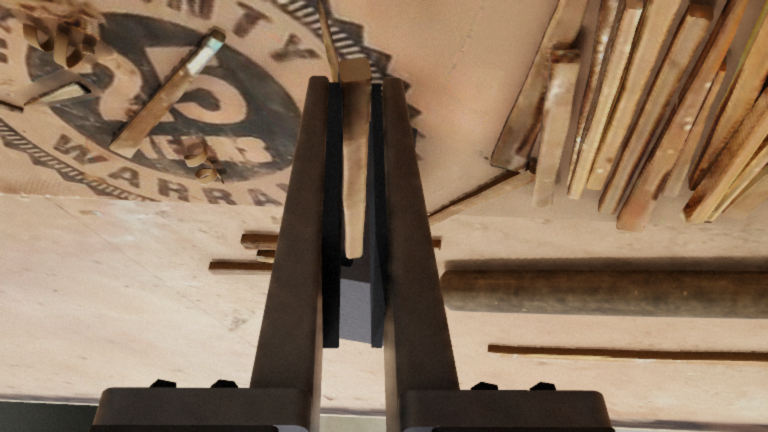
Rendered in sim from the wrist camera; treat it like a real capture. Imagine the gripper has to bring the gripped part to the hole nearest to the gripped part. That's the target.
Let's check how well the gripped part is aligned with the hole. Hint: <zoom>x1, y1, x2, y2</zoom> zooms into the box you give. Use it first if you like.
<zoom>290, 180, 440, 330</zoom>
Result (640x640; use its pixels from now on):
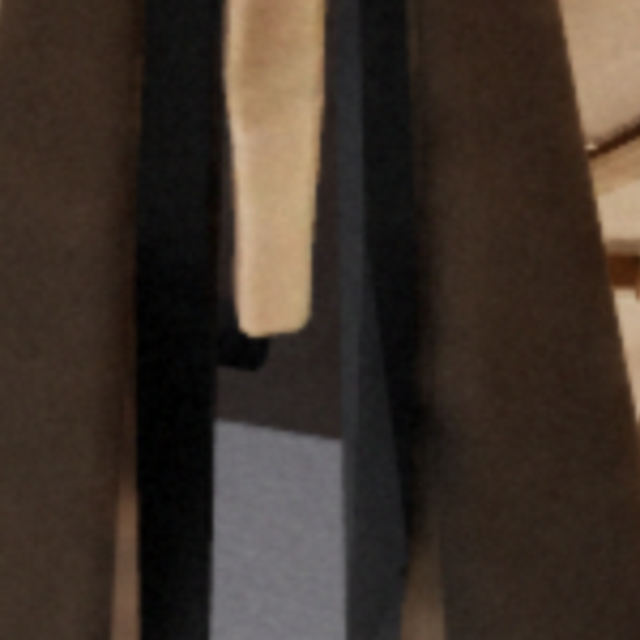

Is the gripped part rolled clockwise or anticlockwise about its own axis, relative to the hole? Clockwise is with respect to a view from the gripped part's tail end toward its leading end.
anticlockwise

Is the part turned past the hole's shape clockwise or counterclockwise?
counterclockwise

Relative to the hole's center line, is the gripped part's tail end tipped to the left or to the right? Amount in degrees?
right, 1°

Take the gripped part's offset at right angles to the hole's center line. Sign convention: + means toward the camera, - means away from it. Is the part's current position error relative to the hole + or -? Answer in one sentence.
The error is +.

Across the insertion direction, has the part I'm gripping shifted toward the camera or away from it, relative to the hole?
It has shifted toward the camera.

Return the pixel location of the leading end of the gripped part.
[271, 304]

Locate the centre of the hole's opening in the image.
[227, 333]

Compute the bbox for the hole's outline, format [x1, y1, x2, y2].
[180, 297, 274, 370]

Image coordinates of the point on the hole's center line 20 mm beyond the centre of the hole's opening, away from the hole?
[222, 215]

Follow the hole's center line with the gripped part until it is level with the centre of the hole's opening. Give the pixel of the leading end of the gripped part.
[273, 423]
